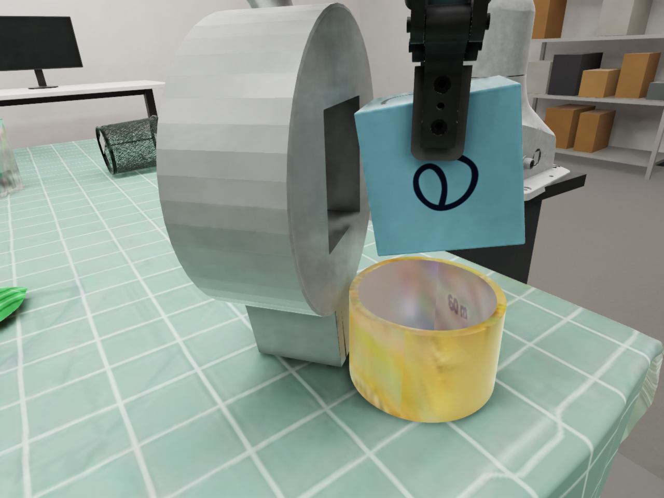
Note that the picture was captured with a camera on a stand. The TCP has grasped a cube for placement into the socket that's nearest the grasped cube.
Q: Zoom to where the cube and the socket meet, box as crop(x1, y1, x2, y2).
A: crop(240, 0, 580, 340)
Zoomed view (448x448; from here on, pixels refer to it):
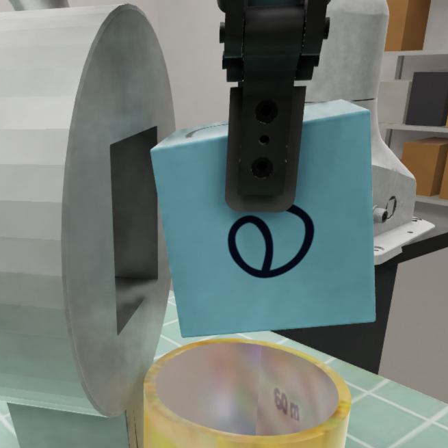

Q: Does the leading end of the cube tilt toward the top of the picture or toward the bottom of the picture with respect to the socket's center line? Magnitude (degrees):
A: down, 10°

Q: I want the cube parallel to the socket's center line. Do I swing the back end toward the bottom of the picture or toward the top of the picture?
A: down

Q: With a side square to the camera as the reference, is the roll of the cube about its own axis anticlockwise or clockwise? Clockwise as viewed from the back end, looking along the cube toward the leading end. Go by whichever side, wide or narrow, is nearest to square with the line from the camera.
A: anticlockwise

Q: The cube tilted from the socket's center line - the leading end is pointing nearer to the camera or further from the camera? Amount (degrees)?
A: nearer, 2°

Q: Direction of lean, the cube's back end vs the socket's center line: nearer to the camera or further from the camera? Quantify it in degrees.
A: further, 2°

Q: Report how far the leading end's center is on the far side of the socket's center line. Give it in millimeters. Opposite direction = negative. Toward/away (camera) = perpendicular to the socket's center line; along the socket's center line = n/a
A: 0.6
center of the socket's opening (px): (138, 224)
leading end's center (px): (178, 227)
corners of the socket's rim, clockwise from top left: (109, 144), (157, 125), (158, 279), (117, 336)
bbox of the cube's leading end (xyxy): [149, 130, 198, 338]
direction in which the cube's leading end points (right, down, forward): [-0.96, 0.09, 0.28]
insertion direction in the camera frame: [-0.95, -0.10, 0.28]
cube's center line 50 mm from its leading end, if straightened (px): (306, 233)
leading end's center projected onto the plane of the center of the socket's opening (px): (138, 225)
